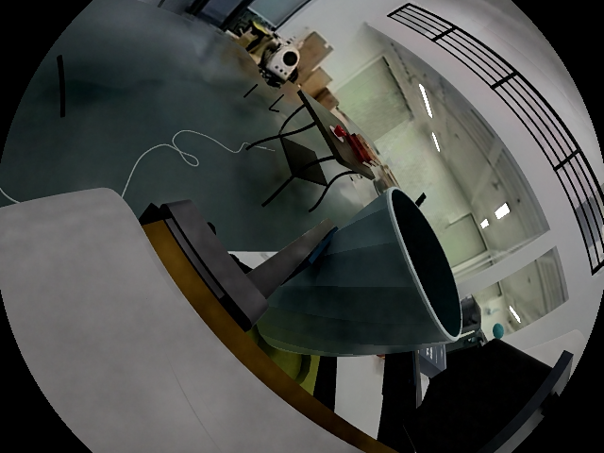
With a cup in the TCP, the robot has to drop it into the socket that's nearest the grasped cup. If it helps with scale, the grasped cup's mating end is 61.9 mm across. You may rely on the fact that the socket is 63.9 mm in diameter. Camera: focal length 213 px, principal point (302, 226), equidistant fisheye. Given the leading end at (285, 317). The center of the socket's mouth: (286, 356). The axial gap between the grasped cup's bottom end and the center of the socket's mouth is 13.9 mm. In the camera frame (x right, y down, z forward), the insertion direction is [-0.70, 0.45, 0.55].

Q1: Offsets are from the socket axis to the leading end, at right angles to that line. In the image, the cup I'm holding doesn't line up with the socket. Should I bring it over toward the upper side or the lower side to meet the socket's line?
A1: lower
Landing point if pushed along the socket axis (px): (275, 320)
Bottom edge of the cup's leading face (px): (291, 351)
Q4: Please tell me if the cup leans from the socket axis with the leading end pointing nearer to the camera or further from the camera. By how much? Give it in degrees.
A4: Further, 6°
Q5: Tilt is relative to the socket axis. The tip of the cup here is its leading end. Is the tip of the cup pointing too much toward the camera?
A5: No
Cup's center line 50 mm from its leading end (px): (327, 304)
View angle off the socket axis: 41°
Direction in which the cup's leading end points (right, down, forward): [-0.63, 0.48, 0.61]
